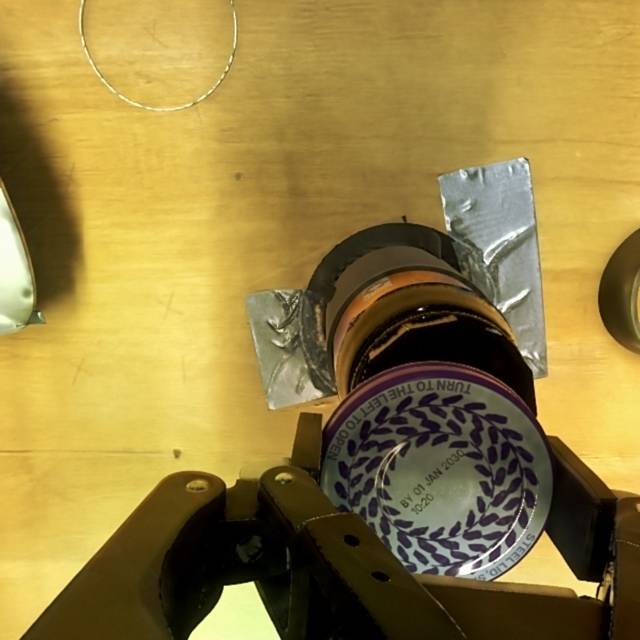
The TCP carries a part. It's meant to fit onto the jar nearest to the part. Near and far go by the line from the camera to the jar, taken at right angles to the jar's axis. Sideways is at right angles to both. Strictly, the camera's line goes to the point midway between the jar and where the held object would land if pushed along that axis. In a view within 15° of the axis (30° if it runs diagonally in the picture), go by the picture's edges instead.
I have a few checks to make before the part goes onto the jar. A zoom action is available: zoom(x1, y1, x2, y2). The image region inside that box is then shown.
zoom(250, 250, 640, 640)
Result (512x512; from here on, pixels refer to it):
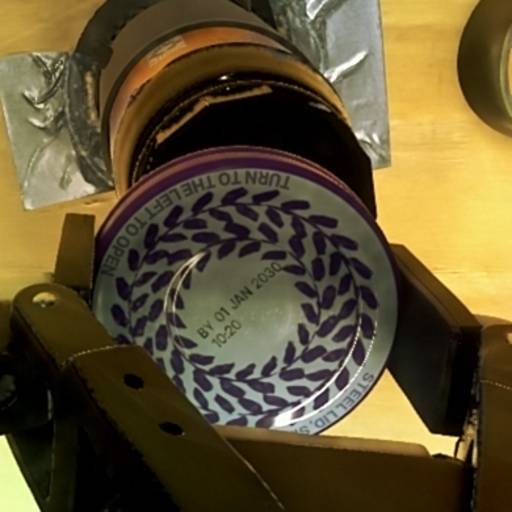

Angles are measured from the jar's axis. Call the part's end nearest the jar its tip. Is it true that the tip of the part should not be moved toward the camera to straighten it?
No

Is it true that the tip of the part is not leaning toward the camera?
Yes

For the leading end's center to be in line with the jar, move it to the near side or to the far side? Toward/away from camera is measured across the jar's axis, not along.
Near side

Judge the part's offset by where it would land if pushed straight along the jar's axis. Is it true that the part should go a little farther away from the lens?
No

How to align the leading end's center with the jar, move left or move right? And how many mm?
12.2 mm right

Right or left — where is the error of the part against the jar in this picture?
Left

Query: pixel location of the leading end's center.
[235, 293]

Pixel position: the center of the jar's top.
[256, 209]

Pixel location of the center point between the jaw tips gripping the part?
[226, 254]

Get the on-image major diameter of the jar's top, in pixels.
241

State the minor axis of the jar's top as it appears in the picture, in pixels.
218

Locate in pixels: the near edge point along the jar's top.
[211, 103]

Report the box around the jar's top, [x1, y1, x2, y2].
[136, 92, 377, 317]

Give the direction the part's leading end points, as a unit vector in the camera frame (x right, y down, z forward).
[0.03, -0.18, 0.98]

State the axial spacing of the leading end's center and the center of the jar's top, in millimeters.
25.0

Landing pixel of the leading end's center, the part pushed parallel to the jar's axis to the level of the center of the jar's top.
[217, 242]

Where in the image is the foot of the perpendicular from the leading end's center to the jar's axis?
[281, 255]
